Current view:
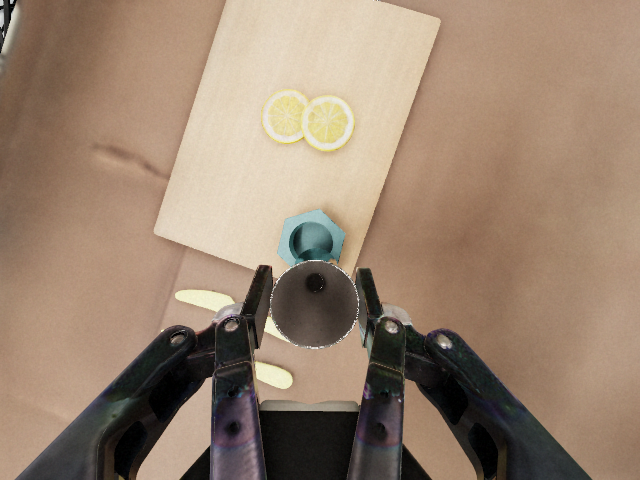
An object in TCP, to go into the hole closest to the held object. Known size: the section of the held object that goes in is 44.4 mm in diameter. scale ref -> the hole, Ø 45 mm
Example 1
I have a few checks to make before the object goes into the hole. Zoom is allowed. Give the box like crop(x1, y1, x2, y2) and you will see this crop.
crop(250, 200, 390, 340)
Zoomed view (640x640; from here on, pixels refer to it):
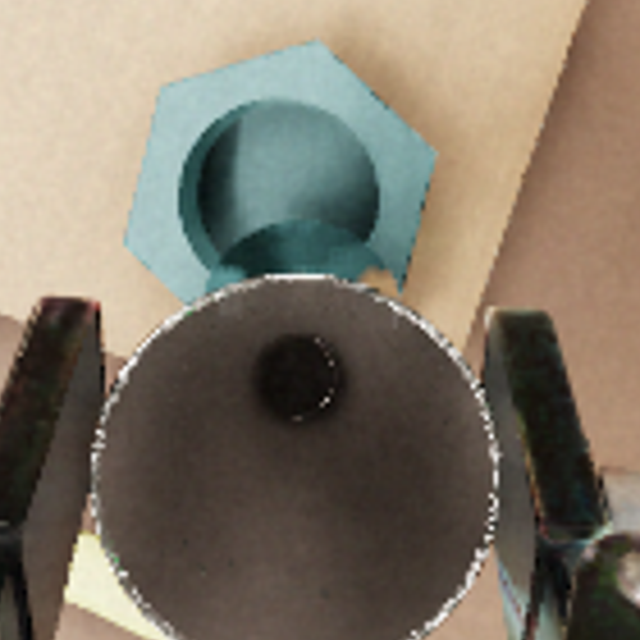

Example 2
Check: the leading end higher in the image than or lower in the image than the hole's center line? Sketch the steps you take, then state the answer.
Leading end at (300, 322), hole at (278, 199)
Gap along the axis ≈ 5.9 mm
Pushed straight in, it lands at (302, 318)
Its miss has a component of 118.8 px toward the bottom of the picture
Scale that way ≈ 4.48 px/mm
Offset = 118.8 / 4.48 = 26.5 mm
So: lower

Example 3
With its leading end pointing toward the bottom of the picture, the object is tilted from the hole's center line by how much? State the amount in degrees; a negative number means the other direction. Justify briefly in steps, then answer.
Leading end at (300, 322)
50 mm back along its center line: (299, 367)
If it were straight, that would be at (279, 364)
The difference has a component of 2.8 px toward the bottom of the picture
At about 5.76 px/mm, that's 2.8 / 5.76 = 0.5 mm
Its rear end leans asin(0.5 / 50) = 1° that way, so its leading end points toward the top of the picture
So: -1

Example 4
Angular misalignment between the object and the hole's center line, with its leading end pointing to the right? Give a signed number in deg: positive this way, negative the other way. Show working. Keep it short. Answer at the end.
Leading end at (300, 322)
50 mm back along its center line: (299, 367)
If it were straight, that would be at (279, 364)
The difference has a component of 20.3 px to the right
At about 5.76 px/mm, that's 20.3 / 5.76 = 3.5 mm
Its rear end leans asin(3.5 / 50) = 4° that way, so its leading end points to the left
So: -4

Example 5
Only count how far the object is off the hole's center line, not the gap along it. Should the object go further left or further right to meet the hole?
left

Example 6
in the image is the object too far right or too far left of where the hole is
too far right

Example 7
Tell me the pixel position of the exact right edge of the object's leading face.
(402, 321)

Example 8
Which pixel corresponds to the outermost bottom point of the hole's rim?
(278, 300)

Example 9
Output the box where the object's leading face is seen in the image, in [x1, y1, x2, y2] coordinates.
[198, 220, 402, 422]

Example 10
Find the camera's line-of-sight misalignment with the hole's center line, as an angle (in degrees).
6°
